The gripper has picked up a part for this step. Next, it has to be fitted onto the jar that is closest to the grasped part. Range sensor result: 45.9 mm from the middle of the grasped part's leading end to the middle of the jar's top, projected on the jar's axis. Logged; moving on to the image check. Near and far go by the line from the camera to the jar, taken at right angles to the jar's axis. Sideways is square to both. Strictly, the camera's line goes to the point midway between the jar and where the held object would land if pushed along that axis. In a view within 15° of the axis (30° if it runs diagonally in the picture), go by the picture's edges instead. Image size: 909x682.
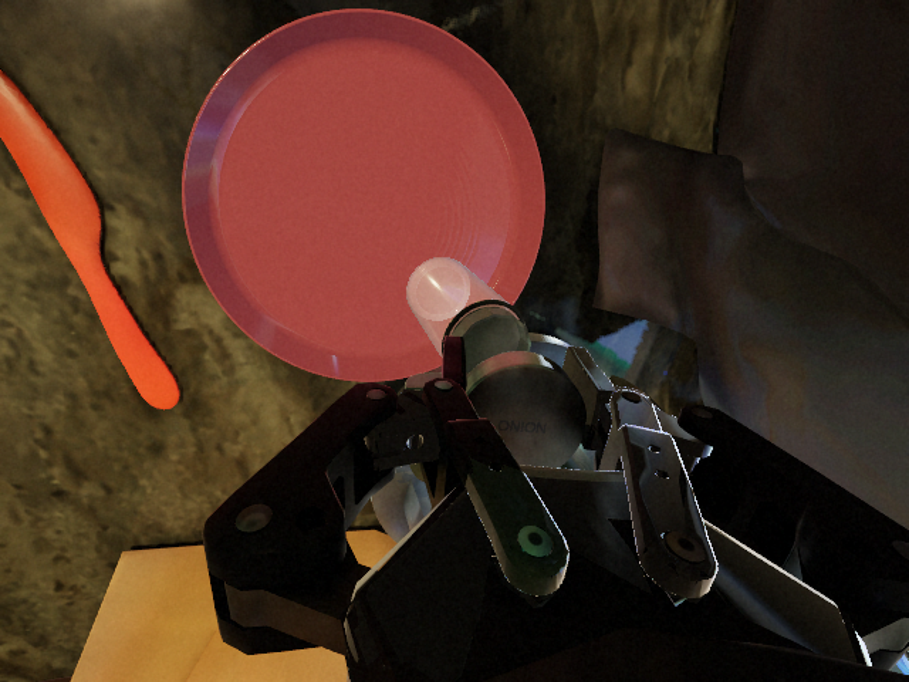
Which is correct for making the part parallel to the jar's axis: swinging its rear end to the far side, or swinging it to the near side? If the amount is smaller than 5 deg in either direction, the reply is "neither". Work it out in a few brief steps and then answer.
Leading end at [515, 408]
10 mm back along its center line: [520, 422]
If it were straight, that would be at [528, 424]
The difference has a component of 6.0 px to the near side
At about 2.15 px/mm, that's 6.0 / 2.15 = 2.8 mm
Its rear end leans asin(2.8 / 10) = 16° that way, so its leading end points to the far side
Final answer: Far side

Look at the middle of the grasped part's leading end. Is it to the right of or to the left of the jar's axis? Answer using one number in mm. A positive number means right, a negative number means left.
-7.6

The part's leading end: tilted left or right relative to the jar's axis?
Right

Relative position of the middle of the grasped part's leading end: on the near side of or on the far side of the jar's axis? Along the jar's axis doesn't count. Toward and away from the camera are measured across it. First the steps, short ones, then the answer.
Leading end at [515, 408], jar at [493, 352]
Gap along the axis ≈ 45.9 mm
Pushed straight on, it lands at [470, 351]
Its miss has a component of 15.3 px to the near side
Scale that way ≈ 1.82 px/mm
Offset = 15.3 / 1.82 = 8.4 mm
Final answer: Near side
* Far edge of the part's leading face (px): [547, 450]
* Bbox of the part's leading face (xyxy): [455, 351, 576, 460]
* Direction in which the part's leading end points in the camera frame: [-0.03, -0.31, 0.95]
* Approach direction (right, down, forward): [-0.31, -0.42, 0.85]
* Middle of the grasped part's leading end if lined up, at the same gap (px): [542, 408]
